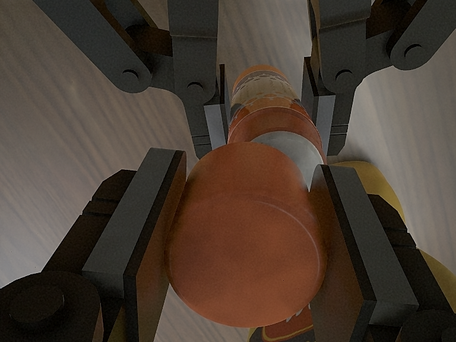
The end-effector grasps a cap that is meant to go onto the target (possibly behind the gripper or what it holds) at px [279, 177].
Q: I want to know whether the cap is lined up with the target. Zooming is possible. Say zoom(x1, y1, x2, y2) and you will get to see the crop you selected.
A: zoom(120, 50, 380, 310)
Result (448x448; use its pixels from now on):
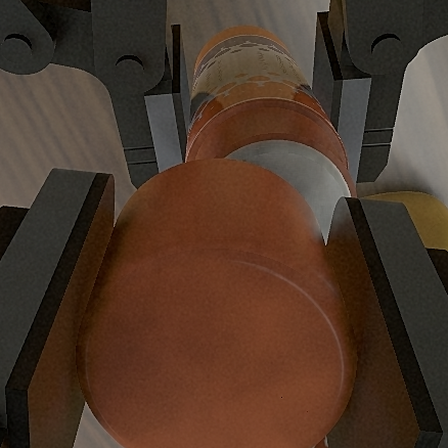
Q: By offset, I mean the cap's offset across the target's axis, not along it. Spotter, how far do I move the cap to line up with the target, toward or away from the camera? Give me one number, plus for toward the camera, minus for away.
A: -1.1 mm
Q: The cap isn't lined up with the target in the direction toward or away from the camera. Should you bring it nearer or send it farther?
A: Farther
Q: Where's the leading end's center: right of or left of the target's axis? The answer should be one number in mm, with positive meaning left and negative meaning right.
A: 8.3
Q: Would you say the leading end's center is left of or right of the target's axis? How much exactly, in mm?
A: 8.3 mm left
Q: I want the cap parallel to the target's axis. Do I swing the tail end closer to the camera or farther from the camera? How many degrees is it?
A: 1 deg farther
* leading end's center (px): (216, 259)
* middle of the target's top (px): (274, 220)
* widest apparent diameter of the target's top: 157 px
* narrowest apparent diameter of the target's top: 140 px
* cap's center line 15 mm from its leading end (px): (215, 321)
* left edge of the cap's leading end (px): (111, 268)
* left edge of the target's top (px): (195, 227)
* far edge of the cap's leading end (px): (226, 349)
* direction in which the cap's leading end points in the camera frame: [0.05, -0.38, 0.93]
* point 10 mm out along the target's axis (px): (280, 251)
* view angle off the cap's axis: 26 deg
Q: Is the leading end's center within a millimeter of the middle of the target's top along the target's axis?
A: no
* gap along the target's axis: 12.7 mm
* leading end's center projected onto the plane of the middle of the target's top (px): (216, 218)
